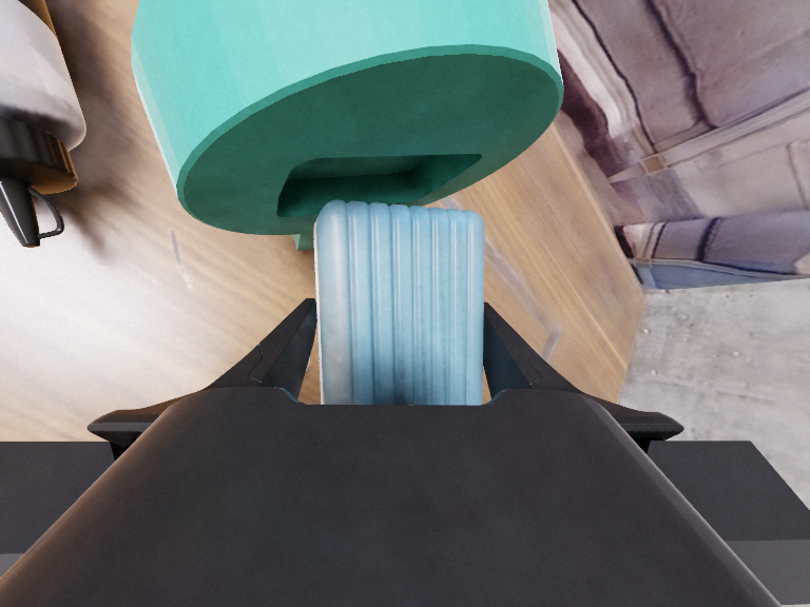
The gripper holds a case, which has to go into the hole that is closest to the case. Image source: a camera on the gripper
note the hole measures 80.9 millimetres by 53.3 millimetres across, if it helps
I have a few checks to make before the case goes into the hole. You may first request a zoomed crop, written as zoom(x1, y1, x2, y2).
zoom(190, 70, 570, 450)
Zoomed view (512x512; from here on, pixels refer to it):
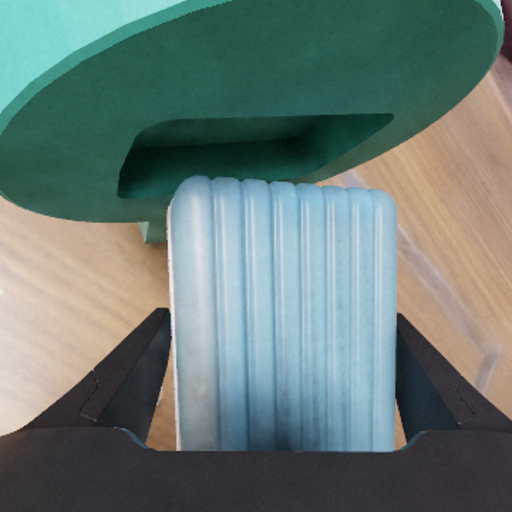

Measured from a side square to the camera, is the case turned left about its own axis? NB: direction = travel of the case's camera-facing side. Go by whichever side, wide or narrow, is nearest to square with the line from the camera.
No

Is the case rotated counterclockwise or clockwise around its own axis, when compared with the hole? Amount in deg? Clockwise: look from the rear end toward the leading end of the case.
12 deg counterclockwise
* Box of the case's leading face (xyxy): [181, 168, 385, 207]
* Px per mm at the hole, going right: 3.2
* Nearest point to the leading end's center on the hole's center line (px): (263, 186)
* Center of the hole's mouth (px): (255, 158)
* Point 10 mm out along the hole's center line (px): (264, 190)
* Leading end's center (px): (277, 192)
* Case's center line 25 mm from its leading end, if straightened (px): (296, 260)

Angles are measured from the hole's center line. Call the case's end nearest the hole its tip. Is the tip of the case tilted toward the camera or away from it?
away

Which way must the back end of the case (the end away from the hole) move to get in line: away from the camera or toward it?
Away from the camera
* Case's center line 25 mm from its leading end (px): (279, 263)
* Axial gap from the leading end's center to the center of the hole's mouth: 8.6 mm

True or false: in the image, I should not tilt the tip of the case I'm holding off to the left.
False

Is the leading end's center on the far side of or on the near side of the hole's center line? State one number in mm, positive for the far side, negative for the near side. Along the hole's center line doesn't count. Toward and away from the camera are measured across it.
+15.1
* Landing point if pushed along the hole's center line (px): (271, 168)
